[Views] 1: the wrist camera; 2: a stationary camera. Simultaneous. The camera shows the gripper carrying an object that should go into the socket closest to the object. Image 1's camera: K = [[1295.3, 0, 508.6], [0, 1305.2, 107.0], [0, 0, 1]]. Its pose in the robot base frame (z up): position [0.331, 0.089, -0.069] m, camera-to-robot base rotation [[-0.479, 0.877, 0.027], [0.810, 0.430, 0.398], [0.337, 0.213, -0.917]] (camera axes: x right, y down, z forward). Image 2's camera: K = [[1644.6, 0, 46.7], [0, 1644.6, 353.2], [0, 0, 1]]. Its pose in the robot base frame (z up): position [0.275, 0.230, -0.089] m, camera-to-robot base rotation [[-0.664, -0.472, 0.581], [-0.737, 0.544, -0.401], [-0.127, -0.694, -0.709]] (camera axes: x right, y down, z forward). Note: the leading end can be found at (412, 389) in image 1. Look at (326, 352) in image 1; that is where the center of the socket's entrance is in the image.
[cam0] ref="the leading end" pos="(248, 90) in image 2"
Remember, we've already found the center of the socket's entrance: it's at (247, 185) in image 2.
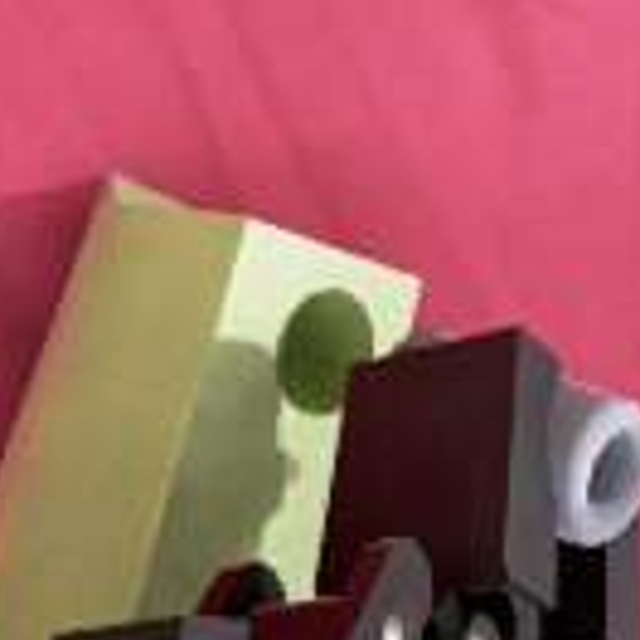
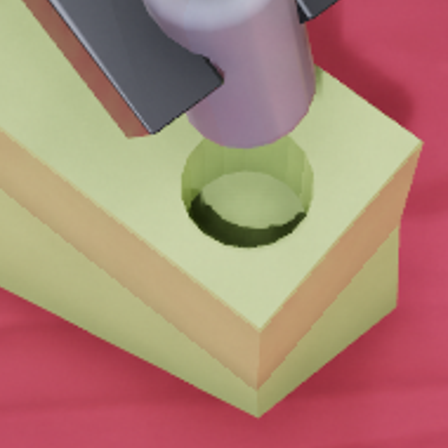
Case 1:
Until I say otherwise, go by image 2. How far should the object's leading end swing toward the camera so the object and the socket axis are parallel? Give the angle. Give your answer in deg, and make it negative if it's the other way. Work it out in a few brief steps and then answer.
Leading end at (248, 90)
10 mm back along its center line: (234, 39)
If it were straight, that would be at (249, 42)
The difference has a component of 3.4 px away from the camera
At about 10.66 px/mm, that's 3.4 / 10.66 = 0.3 mm
Its tail end leans asin(0.3 / 10) = 2° that way, so its leading end points toward the camera
Answer: -2
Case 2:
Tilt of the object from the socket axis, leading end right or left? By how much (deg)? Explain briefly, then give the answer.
Leading end at (248, 90)
10 mm back along its center line: (234, 39)
If it were straight, that would be at (249, 42)
The difference has a component of 15.8 px left
At about 11.69 px/mm, that's 15.8 / 11.69 = 1.4 mm
Its tail end leans asin(1.4 / 10) = 8° that way, so its leading end points right
Answer: right, 8 degrees
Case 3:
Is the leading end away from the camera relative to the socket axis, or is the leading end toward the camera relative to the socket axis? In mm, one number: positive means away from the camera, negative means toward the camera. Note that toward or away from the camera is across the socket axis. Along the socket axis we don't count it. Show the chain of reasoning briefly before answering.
Image 2: leading end at (248, 90), socket at (247, 185)
Image 1: leading end at (412, 389), socket at (326, 352)
Let g be the gap along the axis, d the offset away from image 2's camera, and s the offset to the right in image 2
s ≈ -0.1 mm
In image 2 it looks 8.6 mm out along the axis: 0.35 g + 0.93 d = 8.6
In image 1 it looks 8.8 mm out along the axis: 0.65 g - 0.62 d - 0.44 s = 8.8
Solving: g = 16.4 mm, d = 3.1 mm
Answer: +3.1
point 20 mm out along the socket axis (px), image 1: (459, 380)
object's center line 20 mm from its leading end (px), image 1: (570, 457)
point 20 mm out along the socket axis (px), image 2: (249, 105)
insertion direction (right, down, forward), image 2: [0.11, 0.26, 0.96]
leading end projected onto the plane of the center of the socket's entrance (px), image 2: (247, 157)
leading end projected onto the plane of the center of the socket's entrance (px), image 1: (305, 365)
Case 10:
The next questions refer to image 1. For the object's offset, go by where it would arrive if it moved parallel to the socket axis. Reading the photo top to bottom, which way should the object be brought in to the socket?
Toward the top
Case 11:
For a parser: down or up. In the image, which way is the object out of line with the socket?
down
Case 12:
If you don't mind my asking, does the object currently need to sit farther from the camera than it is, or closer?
farther
